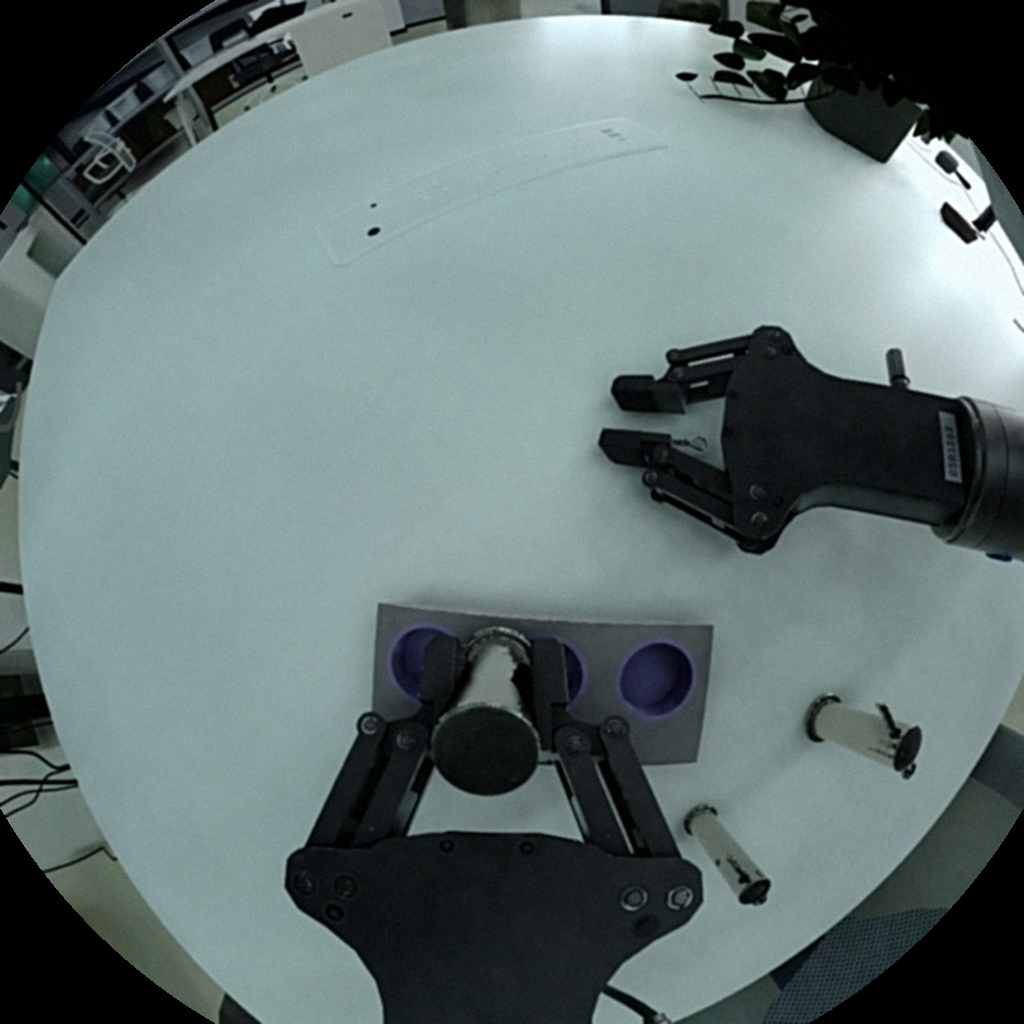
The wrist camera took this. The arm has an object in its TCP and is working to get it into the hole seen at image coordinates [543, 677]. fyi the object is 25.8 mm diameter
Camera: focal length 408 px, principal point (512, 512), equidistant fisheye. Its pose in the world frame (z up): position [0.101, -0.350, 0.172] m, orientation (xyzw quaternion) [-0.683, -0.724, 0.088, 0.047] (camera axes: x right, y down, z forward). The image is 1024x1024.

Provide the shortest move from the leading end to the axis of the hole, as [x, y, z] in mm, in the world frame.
[4.6, 15.0, 0.0]
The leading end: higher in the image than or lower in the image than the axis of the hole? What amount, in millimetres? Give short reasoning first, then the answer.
Leading end at (498, 664), hole at (543, 677)
Gap along the axis ≈ 6.4 mm
Pushed straight in, it lands at (500, 661)
Its miss has a component of 15.5 px toward the top of the picture
Scale that way ≈ 2.8 px/mm
Offset = 15.5 / 2.8 = 5.5 mm
Answer: Higher, 5.5 mm
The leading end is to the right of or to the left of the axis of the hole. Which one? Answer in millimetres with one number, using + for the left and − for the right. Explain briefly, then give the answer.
Leading end at (498, 664), hole at (543, 677)
Gap along the axis ≈ 6.4 mm
Pushed straight in, it lands at (500, 661)
Its miss has a component of 43.1 px to the left
Scale that way ≈ 2.93 px/mm
Offset = 43.1 / 2.93 = 14.7 mm
Answer: 14.7
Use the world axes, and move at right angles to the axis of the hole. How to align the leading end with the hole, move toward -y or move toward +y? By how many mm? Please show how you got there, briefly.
Move to the right ≈ 14.7 mm, along [-0.06, 1.00, 0.00]
Move toward the bottom of the picture ≈ 5.5 mm, along [1.00, 0.06, 0.00]
y: 14.7 × 1.0 + 5.5 × 0.06 = 15.0 mm
Answer: +y, 15.0 mm
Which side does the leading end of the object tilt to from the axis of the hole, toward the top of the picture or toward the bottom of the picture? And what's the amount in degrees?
Up, 4°
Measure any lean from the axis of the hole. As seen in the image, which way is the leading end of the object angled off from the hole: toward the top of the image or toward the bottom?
top
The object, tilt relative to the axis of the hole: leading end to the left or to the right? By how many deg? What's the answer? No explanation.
Left, 3°
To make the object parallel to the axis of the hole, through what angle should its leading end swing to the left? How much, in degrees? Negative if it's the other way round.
-3
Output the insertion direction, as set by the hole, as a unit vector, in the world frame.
[0.00, 0.00, -1.00]
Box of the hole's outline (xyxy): [504, 638, 582, 713]
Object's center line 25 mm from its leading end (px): (495, 687)
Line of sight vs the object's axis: 15°
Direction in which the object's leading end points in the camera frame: [0.01, 0.12, 0.99]
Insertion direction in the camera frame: [0.05, 0.19, 0.98]
